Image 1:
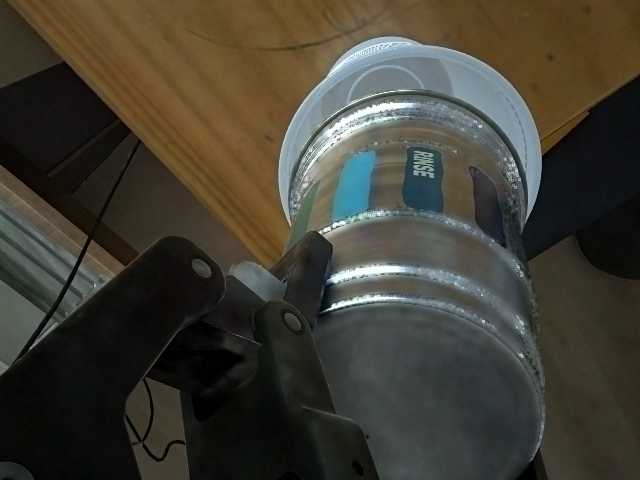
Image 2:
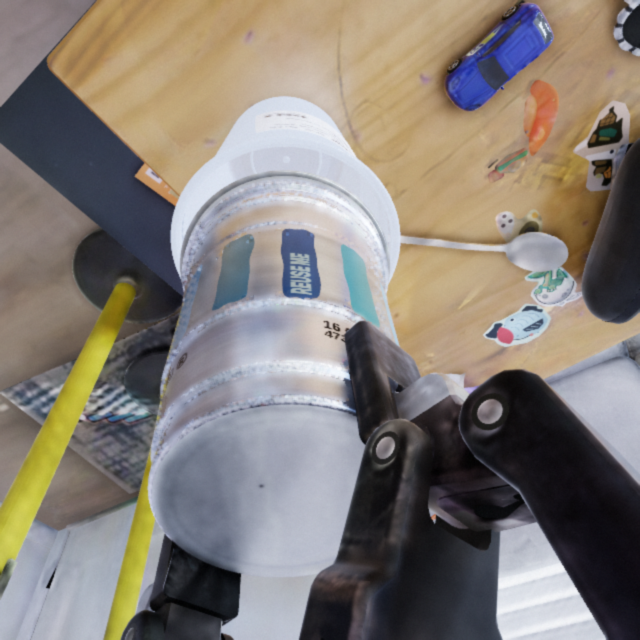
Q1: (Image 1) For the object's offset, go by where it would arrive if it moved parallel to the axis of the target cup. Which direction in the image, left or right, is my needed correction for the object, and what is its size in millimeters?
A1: Right, 4.4 mm

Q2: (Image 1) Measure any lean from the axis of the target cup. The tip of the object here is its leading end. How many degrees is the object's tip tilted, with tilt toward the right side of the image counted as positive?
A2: 6°

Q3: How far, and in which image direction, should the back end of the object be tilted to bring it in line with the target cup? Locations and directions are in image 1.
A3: 6° to the right

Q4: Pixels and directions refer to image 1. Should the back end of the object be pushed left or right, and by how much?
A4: Right, 6°
